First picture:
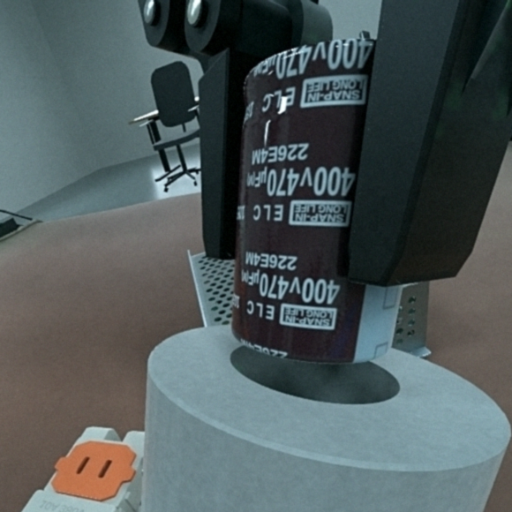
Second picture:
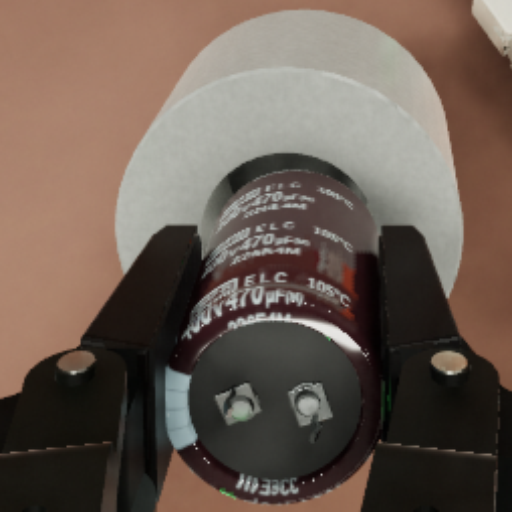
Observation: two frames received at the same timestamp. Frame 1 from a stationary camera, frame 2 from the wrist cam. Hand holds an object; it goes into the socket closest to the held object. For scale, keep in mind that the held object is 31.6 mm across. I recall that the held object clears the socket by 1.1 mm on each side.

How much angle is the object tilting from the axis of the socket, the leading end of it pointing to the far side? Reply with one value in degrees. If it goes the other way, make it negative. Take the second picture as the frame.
+3
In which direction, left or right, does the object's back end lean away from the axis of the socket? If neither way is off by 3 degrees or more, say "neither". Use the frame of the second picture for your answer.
neither
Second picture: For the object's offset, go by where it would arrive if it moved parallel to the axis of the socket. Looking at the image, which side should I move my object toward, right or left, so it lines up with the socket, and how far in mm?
Left, 1.9 mm
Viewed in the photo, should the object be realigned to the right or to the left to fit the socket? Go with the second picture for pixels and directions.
Left
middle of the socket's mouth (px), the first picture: (310, 366)
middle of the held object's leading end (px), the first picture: (306, 338)
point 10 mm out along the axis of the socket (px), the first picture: (319, 320)
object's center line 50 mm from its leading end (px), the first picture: (340, 54)
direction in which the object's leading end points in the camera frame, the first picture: [-0.03, 0.95, 0.30]
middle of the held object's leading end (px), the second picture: (295, 248)
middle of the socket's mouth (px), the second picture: (288, 235)
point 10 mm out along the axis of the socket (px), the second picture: (283, 262)
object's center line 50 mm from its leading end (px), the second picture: (271, 421)
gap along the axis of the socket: 5.6 mm
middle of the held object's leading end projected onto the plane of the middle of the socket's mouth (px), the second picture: (298, 233)
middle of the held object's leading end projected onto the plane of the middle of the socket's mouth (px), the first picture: (302, 363)
